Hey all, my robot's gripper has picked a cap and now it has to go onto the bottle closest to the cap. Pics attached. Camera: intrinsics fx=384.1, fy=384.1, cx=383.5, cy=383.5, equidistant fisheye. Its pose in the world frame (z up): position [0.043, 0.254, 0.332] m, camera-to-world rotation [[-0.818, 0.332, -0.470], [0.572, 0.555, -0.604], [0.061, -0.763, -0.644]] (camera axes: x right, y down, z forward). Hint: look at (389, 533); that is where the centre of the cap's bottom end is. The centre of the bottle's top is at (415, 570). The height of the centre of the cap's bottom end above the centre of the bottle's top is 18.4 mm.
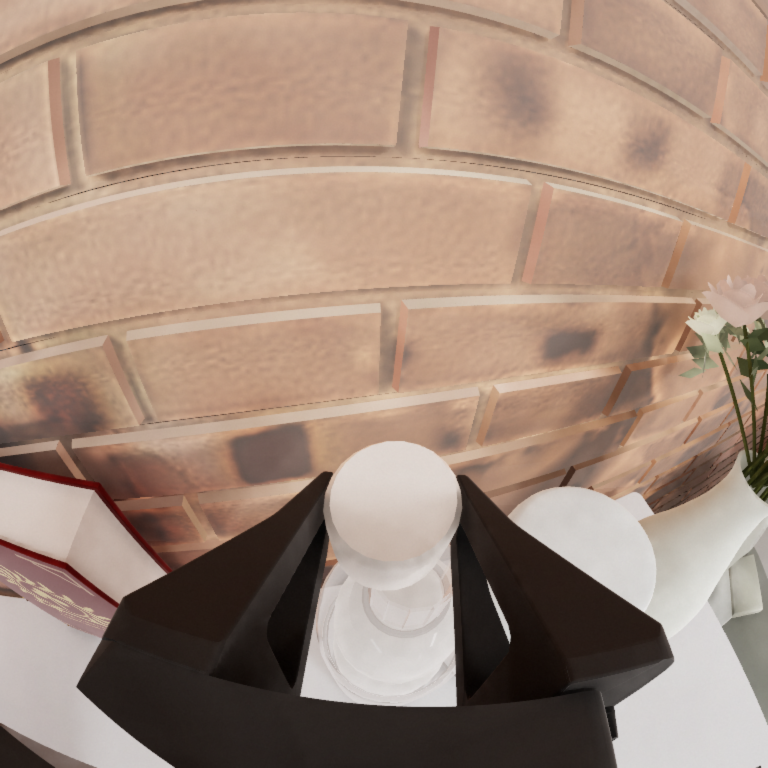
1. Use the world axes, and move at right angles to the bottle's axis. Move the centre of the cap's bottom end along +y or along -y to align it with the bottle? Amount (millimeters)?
+y, 10.2 mm
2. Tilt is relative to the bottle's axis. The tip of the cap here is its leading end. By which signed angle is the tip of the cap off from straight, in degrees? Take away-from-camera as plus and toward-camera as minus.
+10°
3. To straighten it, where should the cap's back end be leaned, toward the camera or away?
It should be leaned away from the camera.
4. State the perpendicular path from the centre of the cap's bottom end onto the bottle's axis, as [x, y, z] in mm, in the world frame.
[-5.5, 10.2, 0.0]
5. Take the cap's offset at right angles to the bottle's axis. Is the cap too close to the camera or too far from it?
Too far
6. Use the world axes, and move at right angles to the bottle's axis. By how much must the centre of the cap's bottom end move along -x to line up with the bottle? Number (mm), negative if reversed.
5.5
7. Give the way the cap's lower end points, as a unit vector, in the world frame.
[-0.13, -0.12, -0.98]
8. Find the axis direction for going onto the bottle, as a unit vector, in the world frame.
[0.00, 0.00, -1.00]
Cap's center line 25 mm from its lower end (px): (392, 504)
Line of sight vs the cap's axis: 18°
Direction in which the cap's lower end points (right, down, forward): [-0.03, 0.64, 0.77]
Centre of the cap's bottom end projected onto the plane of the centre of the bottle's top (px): (385, 556)
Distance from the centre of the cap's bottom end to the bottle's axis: 11.6 mm
